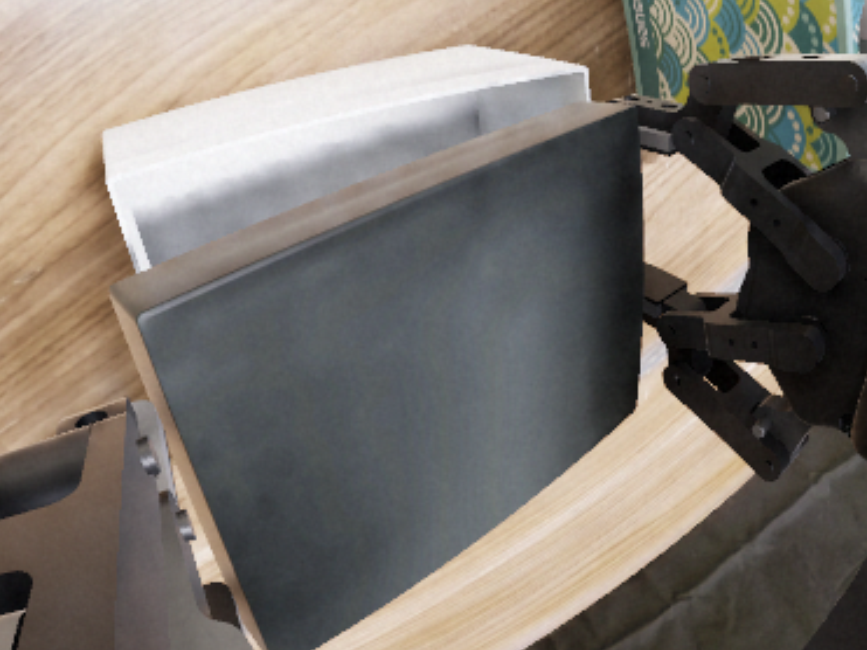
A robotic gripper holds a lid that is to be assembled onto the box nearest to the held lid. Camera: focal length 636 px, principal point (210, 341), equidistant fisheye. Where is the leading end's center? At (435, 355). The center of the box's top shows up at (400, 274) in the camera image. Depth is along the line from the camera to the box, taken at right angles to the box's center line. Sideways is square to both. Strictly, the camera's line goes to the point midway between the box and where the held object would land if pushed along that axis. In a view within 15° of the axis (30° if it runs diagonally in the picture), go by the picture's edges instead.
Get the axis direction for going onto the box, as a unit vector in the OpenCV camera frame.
[-0.15, -0.48, 0.87]

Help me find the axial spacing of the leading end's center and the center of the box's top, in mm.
29.9

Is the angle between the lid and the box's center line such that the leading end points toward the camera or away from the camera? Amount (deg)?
5° toward

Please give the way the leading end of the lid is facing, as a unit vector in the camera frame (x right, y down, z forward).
[-0.39, -0.31, 0.87]

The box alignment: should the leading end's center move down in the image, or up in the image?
up

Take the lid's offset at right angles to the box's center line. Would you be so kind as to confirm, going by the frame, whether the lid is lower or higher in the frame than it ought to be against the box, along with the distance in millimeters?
Lower, 9.2 mm

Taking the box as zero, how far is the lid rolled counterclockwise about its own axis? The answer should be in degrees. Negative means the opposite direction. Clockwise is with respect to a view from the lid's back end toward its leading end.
+1

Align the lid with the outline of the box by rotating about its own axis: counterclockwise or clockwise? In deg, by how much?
1° clockwise

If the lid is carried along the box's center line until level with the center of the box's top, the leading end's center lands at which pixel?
(395, 309)

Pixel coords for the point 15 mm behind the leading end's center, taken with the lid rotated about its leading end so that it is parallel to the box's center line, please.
(459, 383)

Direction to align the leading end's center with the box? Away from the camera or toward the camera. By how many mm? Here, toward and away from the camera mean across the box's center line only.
8.2 mm toward

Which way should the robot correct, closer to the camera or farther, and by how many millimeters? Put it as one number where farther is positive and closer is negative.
-8.2 mm
